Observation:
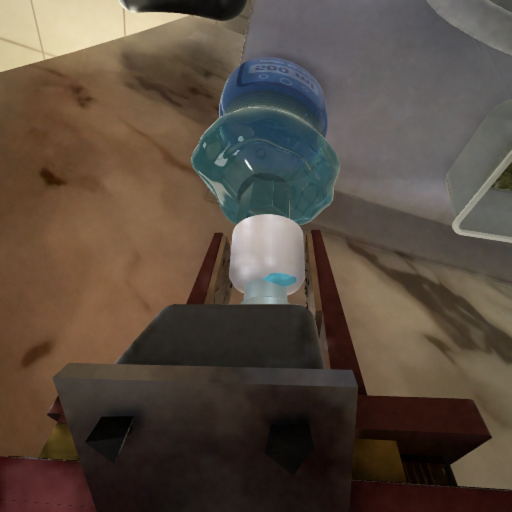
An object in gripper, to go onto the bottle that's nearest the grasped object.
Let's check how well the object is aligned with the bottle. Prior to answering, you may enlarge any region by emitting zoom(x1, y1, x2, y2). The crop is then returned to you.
zoom(170, 180, 320, 330)
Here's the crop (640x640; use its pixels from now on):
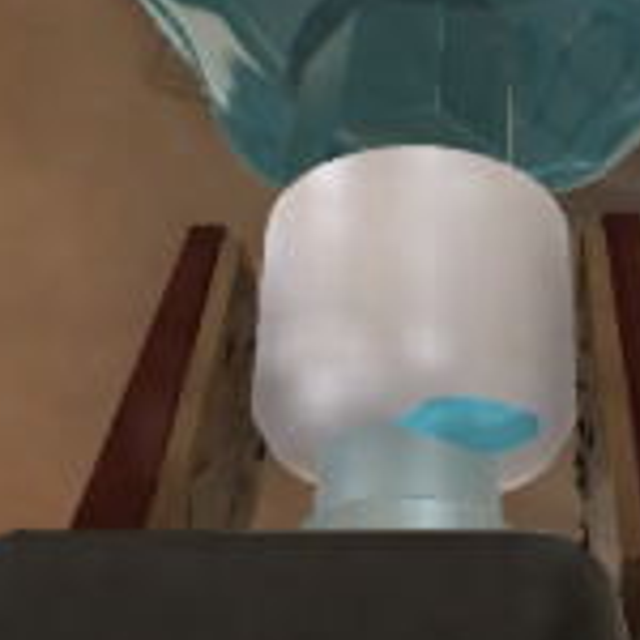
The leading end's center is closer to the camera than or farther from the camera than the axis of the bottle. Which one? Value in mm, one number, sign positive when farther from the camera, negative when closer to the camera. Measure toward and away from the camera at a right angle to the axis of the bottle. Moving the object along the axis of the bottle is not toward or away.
-0.2
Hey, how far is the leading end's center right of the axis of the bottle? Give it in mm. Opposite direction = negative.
+2.1
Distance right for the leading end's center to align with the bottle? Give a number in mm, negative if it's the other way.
-2.1
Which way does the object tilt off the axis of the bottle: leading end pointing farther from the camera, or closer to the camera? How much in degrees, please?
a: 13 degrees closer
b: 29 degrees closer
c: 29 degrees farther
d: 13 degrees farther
a
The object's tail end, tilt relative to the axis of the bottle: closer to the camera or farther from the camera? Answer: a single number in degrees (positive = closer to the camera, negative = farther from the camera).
-13
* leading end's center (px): (416, 244)
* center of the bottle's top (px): (399, 199)
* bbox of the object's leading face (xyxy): [267, 146, 567, 323]
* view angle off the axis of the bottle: 39 degrees
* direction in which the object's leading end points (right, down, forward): [0.04, -0.85, 0.53]
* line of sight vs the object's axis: 54 degrees
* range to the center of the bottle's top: 12.6 cm
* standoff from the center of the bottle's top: 7.5 mm
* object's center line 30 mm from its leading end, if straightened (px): (399, 475)
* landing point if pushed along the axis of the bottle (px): (419, 199)
